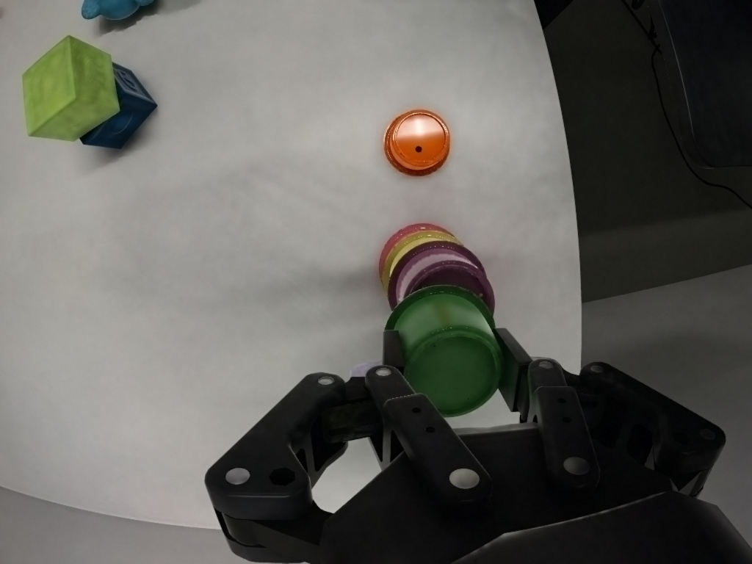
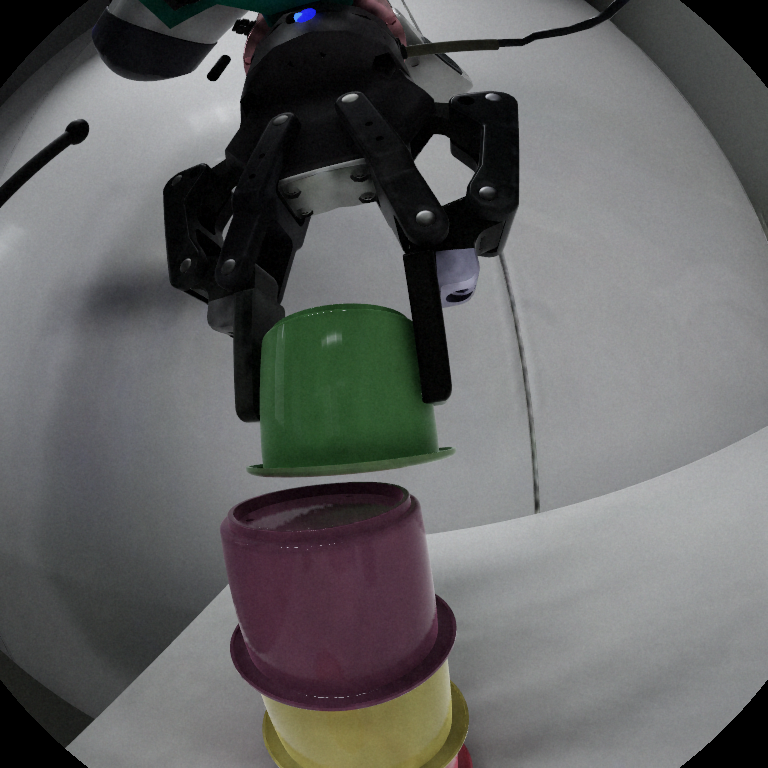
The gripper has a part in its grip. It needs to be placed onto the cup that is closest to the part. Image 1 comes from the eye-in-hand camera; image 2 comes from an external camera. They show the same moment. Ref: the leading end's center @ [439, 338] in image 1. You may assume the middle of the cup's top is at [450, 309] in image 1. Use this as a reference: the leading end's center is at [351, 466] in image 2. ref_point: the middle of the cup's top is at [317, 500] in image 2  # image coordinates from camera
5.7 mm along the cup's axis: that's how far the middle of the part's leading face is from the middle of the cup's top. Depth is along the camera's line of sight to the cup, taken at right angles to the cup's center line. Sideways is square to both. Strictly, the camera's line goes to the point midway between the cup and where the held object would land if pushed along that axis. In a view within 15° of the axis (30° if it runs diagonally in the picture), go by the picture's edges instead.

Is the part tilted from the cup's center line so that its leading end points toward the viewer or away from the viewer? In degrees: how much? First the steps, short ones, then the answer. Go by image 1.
Leading end at [439, 338]
30 mm back along its center line: [450, 369]
If it were straight, that would be at [450, 363]
The difference has a component of 5.2 px away from the viewer
At about 2.16 px/mm, that's 5.2 / 2.16 = 2.4 mm
Its rear end leans asin(2.4 / 30) = 5° that way, so its leading end points toward the viewer
Answer: toward, 5°
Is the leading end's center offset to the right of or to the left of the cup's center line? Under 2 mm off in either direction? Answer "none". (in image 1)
left
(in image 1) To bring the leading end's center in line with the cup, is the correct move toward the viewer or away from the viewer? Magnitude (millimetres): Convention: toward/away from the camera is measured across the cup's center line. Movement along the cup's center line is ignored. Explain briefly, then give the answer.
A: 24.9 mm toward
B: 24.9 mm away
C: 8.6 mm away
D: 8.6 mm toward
Image 1: leading end at [439, 338], cup at [450, 309]
Image 2: leading end at [351, 466], cup at [317, 500]
Let g be the gap along the axis, d the offset away from image 1's camera, and s the offset to the right in image 1
s ≈ -11.2 mm
In image 1 it looks 9.0 mm out along the axis: 0.33 g + 0.94 d + 0.09 s = 9.0
In image 2 it looks 7.9 mm out along the axis: 0.97 g + 0.23 d - 0.03 s = 7.9
Solving: g = 5.8 mm, d = 8.6 mm
Answer: D
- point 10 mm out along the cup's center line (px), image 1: [454, 314]
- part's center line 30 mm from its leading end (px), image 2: [342, 355]
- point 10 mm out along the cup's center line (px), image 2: [312, 459]
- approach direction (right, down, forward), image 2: [0.11, 0.99, -0.09]
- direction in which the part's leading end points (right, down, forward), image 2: [0.10, 0.98, -0.18]
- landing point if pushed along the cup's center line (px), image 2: [354, 487]
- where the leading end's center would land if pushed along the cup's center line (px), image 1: [438, 334]
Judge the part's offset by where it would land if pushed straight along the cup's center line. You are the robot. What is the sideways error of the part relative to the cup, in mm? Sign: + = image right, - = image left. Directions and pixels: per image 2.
+9.5 mm
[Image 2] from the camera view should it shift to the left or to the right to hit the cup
to the left
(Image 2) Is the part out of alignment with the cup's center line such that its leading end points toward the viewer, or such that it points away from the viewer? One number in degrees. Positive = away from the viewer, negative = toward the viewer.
-5
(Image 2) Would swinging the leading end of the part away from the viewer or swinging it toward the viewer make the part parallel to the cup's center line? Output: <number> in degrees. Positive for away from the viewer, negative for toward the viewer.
+5
